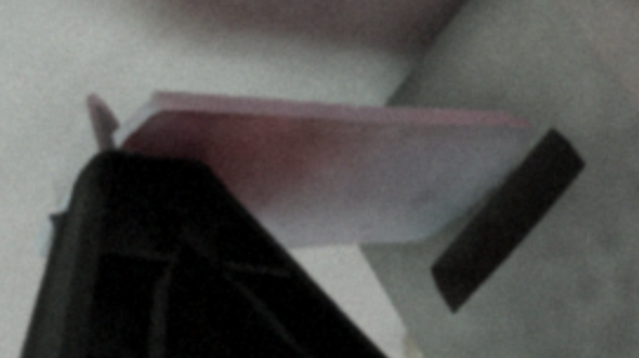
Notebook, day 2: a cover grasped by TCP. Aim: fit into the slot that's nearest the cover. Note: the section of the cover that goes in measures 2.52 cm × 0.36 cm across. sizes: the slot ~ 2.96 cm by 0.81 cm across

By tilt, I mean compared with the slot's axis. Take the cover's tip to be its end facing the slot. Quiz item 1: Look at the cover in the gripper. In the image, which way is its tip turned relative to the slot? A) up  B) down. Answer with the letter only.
A
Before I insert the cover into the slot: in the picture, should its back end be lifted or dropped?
Lifted
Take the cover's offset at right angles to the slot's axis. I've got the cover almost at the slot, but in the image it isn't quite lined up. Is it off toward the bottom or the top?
top
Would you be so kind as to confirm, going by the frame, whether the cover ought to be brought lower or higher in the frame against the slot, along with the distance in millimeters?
Lower, 5 mm
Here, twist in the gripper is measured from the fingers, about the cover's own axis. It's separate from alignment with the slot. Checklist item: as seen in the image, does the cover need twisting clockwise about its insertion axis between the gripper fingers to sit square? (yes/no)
No
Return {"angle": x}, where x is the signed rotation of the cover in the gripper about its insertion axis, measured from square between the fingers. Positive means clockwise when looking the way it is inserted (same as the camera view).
{"angle": 5}
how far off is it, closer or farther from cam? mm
farther, 2 mm
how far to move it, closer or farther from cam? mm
closer, 2 mm
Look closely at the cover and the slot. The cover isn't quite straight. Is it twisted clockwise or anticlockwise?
clockwise
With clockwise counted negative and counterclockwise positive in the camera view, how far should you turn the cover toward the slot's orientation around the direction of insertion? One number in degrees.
+6°
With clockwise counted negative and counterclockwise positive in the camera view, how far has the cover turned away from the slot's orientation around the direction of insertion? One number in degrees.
-6°
